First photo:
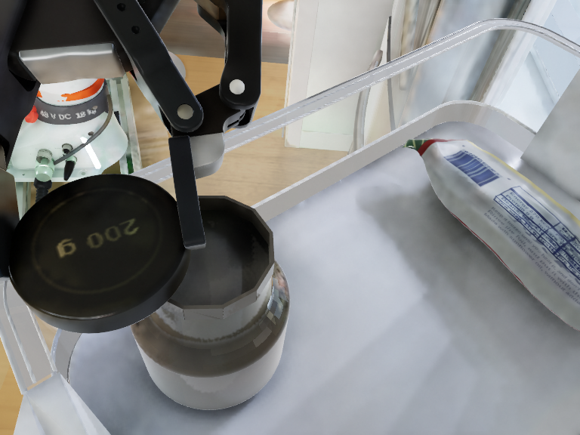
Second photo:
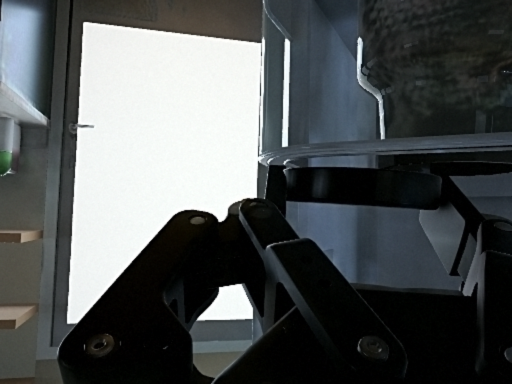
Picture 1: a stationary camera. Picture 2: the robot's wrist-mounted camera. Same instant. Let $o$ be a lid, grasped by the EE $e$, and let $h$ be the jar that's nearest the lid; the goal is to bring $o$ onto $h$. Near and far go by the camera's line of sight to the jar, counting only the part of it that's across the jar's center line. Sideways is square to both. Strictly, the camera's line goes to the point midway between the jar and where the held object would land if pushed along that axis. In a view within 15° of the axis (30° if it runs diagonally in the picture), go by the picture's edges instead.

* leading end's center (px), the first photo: (107, 255)
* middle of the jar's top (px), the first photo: (205, 247)
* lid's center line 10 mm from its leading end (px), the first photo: (100, 240)
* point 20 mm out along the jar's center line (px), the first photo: (202, 214)
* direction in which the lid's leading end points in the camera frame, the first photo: [-0.06, 0.58, 0.81]
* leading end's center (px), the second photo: (358, 174)
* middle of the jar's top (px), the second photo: (448, 170)
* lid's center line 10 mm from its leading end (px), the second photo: (356, 200)
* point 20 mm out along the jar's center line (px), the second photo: (448, 222)
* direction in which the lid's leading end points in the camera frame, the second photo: [0.06, -1.00, 0.02]
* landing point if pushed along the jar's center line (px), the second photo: (358, 167)
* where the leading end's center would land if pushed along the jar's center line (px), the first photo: (109, 259)
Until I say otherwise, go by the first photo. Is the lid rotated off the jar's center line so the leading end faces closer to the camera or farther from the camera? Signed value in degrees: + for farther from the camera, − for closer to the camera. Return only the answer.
1
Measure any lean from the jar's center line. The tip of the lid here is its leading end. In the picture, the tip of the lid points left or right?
right
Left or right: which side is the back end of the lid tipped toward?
Left
